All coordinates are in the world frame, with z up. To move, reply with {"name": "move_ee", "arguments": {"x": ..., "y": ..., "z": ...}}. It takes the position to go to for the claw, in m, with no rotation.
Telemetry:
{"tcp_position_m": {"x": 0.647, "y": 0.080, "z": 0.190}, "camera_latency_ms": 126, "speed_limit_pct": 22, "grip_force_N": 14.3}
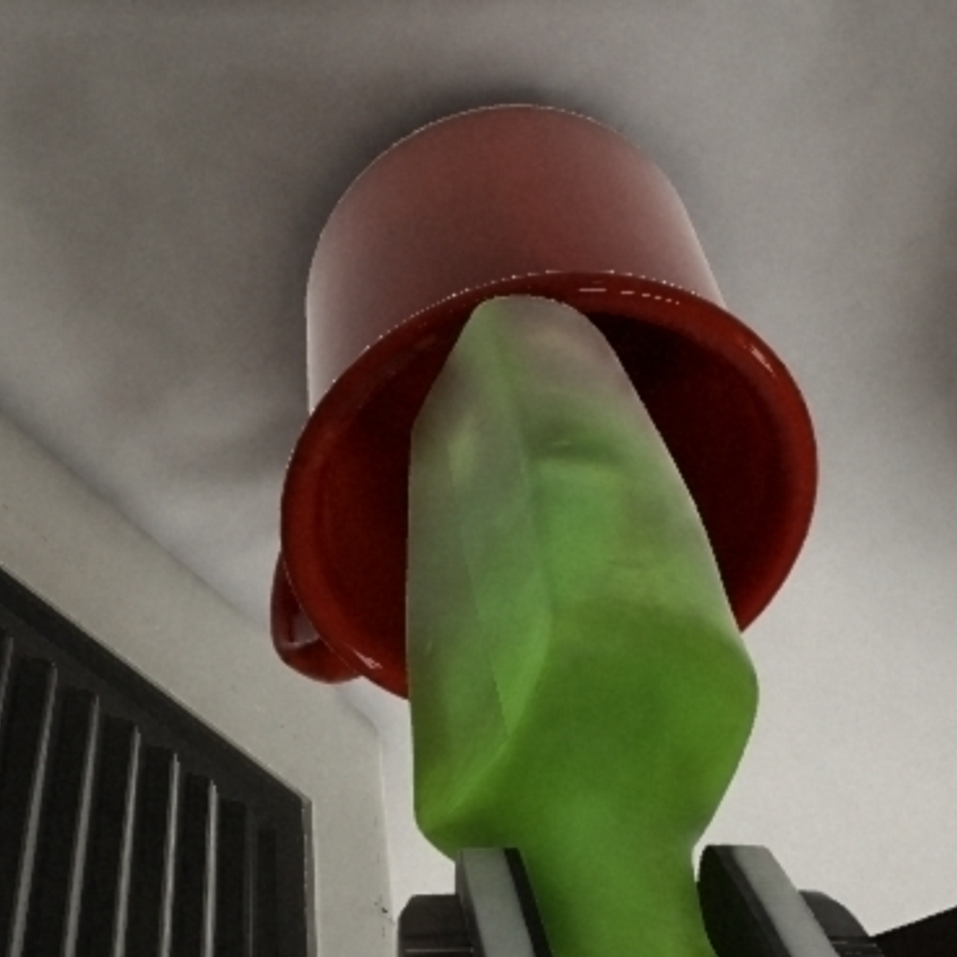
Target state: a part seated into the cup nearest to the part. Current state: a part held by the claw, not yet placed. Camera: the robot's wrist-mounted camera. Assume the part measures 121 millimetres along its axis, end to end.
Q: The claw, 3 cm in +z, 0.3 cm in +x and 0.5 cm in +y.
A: {"name": "move_ee", "arguments": {"x": 0.650, "y": 0.085, "z": 0.220}}
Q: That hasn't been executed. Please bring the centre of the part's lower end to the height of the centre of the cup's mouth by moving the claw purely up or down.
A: {"name": "move_ee", "arguments": {"x": 0.647, "y": 0.080, "z": 0.181}}
